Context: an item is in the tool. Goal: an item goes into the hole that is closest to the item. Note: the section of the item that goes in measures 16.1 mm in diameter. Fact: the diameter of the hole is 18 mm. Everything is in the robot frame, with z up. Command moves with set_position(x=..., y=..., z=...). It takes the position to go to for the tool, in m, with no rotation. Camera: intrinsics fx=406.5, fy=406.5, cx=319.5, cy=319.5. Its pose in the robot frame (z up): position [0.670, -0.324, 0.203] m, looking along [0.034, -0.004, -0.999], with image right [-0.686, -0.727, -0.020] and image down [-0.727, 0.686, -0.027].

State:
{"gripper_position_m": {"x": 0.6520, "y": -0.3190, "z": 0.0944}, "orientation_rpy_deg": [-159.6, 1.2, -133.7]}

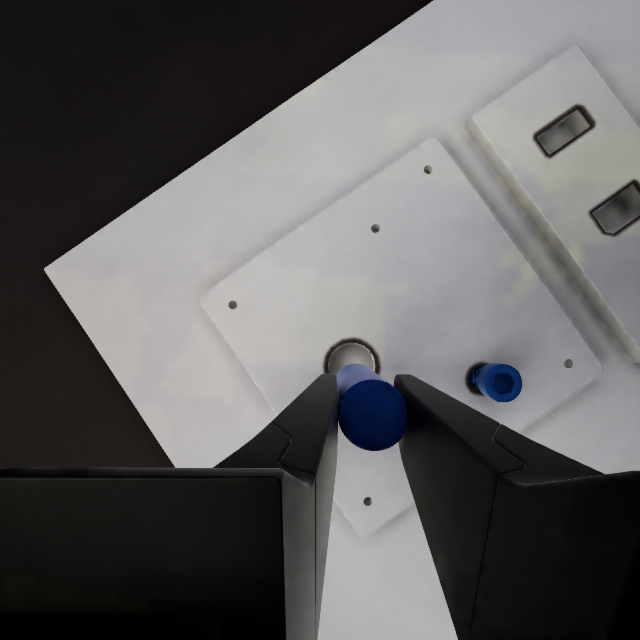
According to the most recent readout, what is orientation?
[-159.6, 1.2, -133.7]

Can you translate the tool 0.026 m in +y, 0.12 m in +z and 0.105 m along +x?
set_position(x=0.7570, y=-0.2930, z=0.2144)
